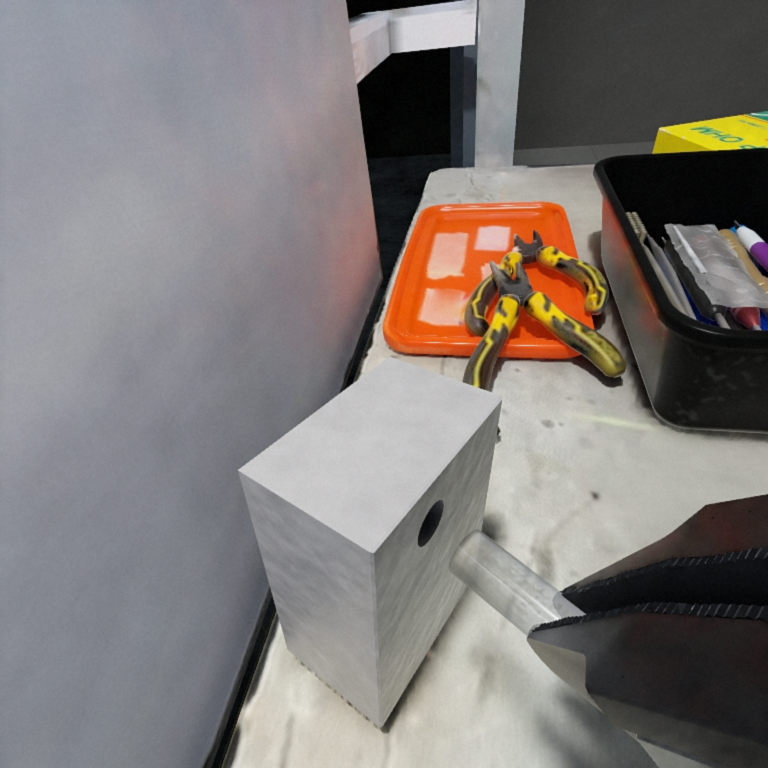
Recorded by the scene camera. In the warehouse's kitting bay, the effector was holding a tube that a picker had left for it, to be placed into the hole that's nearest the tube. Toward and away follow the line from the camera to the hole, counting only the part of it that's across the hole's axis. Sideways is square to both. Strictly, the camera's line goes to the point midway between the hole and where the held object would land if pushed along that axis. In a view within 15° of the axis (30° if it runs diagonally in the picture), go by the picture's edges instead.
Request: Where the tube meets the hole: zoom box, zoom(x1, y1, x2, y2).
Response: zoom(400, 440, 610, 650)
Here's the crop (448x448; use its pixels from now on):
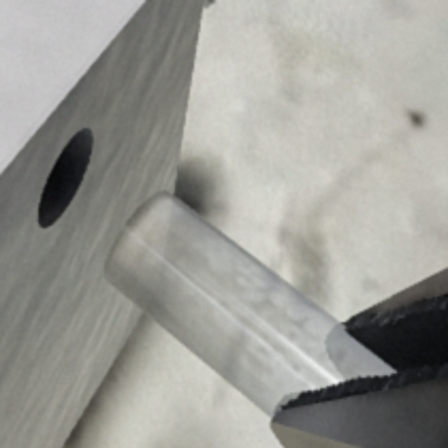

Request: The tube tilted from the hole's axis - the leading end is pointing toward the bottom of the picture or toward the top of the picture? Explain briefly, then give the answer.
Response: Leading end at (138, 236)
20 mm back along its center line: (317, 378)
If it were straight, that would be at (336, 345)
The difference has a component of 38.4 px toward the bottom of the picture
At about 11.61 px/mm, that's 38.4 / 11.61 = 3.3 mm
Its tail end leans asin(3.3 / 20) = 9° that way, so its leading end points toward the top of the picture
Answer: up

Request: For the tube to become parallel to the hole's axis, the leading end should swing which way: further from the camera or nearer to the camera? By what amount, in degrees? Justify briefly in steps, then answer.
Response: If it were straight, the tube would be seen about 78° from end-on
It's seen about 72° from end-on
Its tail end leans 78 - 72 = 6° nearer to the camera, so its leading end points further from the camera
Answer: nearer, 6°

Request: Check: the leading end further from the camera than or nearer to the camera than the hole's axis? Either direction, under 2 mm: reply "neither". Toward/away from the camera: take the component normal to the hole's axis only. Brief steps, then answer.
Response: Leading end at (138, 236), hole at (66, 177)
Gap along the axis ≈ 9.4 mm
Pushed straight in, it lands at (58, 191)
Its miss has a component of 1.2 px nearer to the camera
Scale that way ≈ 2.85 px/mm
Offset = 1.2 / 2.85 = 0.4 mm
Answer: neither

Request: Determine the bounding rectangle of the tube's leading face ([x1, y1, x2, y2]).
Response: [103, 190, 172, 281]

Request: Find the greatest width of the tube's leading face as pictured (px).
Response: 108 px

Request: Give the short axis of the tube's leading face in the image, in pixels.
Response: 35 px

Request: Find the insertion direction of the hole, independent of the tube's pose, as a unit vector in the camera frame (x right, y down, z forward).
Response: [-0.81, -0.32, 0.49]

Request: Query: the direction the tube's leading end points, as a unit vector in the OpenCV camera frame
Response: [-0.68, -0.41, 0.60]
